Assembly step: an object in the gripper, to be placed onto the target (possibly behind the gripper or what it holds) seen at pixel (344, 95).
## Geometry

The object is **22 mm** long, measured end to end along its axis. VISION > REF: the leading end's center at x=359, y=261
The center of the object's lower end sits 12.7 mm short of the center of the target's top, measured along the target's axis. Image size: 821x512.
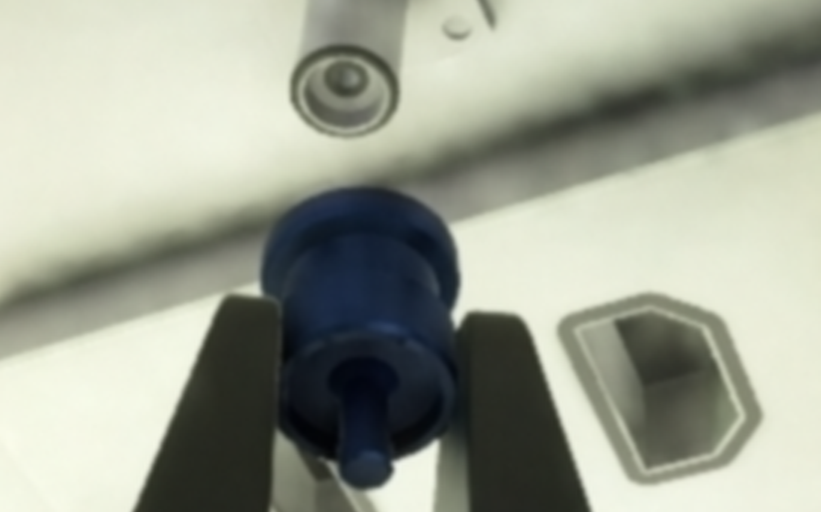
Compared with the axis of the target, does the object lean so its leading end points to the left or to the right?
left

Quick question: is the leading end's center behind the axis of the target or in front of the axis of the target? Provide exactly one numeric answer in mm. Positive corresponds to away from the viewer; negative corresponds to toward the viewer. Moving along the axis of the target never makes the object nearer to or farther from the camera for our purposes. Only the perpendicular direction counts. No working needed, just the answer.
5.6

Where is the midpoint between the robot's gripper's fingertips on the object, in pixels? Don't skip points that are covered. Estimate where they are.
x=347, y=323

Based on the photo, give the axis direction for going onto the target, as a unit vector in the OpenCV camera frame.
[0.07, -0.66, 0.75]

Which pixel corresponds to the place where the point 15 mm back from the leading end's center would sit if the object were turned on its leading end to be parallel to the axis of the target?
x=343, y=401

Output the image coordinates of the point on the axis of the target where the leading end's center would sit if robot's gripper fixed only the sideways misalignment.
x=330, y=196

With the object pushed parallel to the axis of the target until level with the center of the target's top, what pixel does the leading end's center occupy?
x=371, y=159

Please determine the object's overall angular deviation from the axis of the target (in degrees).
5°
